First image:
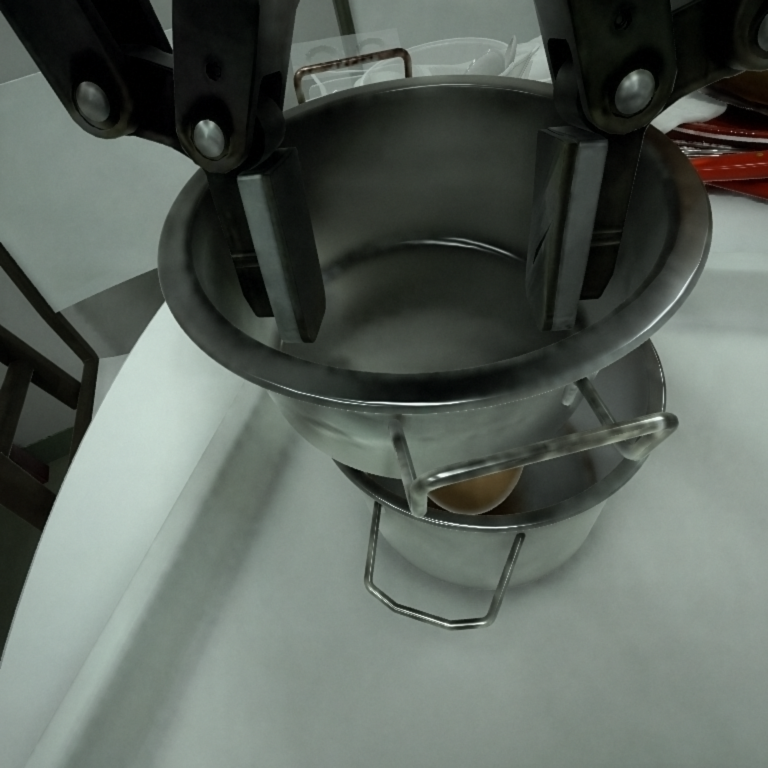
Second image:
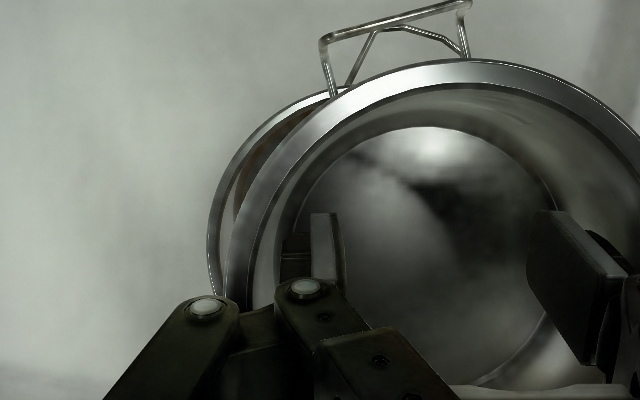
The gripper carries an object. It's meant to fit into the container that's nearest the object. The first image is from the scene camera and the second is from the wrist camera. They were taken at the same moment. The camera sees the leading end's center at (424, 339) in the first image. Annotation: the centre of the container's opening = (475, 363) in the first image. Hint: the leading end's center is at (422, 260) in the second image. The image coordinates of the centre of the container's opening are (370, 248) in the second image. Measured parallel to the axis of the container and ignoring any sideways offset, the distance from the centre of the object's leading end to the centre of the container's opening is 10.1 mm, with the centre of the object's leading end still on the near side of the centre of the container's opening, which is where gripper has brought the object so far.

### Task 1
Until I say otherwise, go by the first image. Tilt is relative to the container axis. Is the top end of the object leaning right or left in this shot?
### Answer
Right.

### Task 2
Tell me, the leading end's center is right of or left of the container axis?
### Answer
left

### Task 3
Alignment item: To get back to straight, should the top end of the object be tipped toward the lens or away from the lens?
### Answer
The top end should be tipped 2.8° away from the lens.

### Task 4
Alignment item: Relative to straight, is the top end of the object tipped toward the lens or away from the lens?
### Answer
The top end is tipped 2.8° toward the lens.

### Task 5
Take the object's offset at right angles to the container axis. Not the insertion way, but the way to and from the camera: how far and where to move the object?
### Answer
1.6 mm closer to the camera

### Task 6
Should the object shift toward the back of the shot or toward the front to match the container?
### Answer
Toward the front

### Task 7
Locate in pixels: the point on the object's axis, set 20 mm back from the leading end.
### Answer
(421, 284)

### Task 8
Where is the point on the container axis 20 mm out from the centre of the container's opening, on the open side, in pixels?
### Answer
(474, 312)

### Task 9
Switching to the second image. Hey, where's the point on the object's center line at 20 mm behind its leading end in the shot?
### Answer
(437, 275)

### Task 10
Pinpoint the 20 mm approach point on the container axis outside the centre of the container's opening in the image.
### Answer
(381, 264)

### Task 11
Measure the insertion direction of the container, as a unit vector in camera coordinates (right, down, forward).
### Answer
[-0.08, -0.14, 0.99]

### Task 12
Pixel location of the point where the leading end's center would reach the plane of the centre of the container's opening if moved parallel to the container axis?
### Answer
(414, 252)

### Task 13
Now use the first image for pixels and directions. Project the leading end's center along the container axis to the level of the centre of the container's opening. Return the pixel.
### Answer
(427, 363)

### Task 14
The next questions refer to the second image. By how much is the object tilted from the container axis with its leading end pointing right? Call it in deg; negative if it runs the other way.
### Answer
3.3

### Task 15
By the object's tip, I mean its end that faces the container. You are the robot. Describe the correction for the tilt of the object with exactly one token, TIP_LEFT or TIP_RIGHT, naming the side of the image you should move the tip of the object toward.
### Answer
TIP_LEFT
